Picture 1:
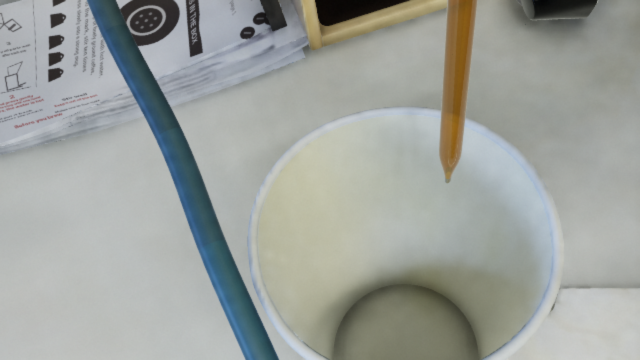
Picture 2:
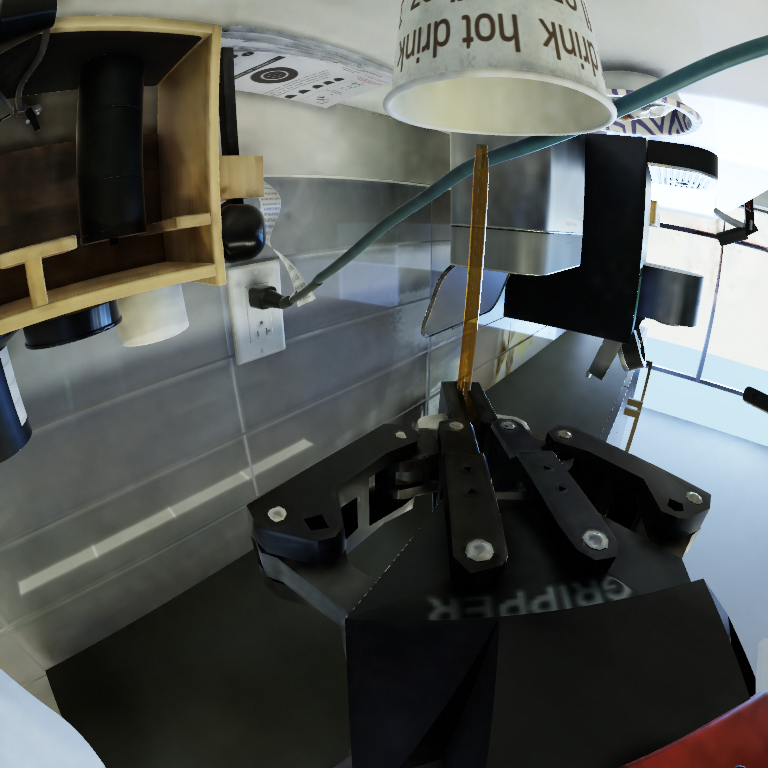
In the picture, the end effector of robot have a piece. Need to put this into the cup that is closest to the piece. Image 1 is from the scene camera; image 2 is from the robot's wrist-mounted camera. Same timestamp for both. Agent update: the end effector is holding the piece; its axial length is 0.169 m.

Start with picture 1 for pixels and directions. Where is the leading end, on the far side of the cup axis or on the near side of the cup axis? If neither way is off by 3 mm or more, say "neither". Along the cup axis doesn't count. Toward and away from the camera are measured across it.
Far side
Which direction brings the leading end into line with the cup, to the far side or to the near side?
Near side
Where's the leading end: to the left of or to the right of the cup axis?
Right
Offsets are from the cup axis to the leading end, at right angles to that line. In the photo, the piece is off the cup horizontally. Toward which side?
The right side
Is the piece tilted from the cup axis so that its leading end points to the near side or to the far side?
Near side
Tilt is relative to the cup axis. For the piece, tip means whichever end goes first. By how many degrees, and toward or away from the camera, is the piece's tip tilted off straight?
2 degrees, toward the camera.
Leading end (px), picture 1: [448, 177]
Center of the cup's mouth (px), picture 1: [398, 227]
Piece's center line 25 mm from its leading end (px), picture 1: [453, 114]
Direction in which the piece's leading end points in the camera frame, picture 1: [0.12, 0.58, 0.81]
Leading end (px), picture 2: [482, 144]
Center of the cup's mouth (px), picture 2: [499, 112]
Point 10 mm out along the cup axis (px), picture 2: [500, 136]
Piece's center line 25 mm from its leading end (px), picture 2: [479, 211]
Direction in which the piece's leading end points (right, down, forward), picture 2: [0.02, -0.91, -0.41]
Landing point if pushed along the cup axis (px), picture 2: [481, 102]
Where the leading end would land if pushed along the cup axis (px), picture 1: [445, 209]
